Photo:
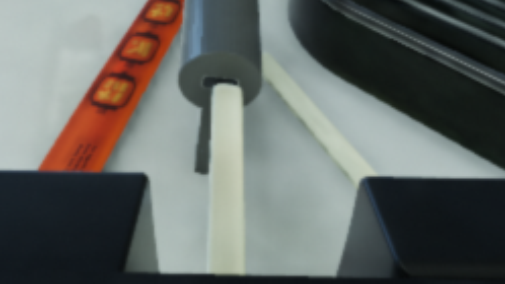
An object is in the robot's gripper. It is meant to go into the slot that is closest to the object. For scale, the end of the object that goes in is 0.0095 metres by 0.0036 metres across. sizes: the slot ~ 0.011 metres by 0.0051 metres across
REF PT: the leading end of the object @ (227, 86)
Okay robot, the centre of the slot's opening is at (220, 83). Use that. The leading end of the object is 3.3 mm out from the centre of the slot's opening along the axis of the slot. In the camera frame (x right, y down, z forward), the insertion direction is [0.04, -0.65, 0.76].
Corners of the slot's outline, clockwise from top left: (204, 76), (238, 79), (235, 90), (202, 87)
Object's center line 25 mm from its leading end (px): (226, 154)
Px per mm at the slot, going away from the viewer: 2.2
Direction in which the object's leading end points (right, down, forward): [0.03, -0.72, 0.69]
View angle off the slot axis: 46°
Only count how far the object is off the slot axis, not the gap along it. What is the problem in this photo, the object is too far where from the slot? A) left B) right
B
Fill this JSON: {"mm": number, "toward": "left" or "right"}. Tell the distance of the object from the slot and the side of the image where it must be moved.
{"mm": 2.3, "toward": "left"}
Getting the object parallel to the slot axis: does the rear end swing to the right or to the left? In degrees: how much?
0°
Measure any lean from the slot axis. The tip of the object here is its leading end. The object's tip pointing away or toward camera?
toward
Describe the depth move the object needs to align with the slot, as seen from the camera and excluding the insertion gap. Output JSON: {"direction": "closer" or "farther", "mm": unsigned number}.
{"direction": "farther", "mm": 2.2}
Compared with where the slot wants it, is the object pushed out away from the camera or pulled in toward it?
Pulled in
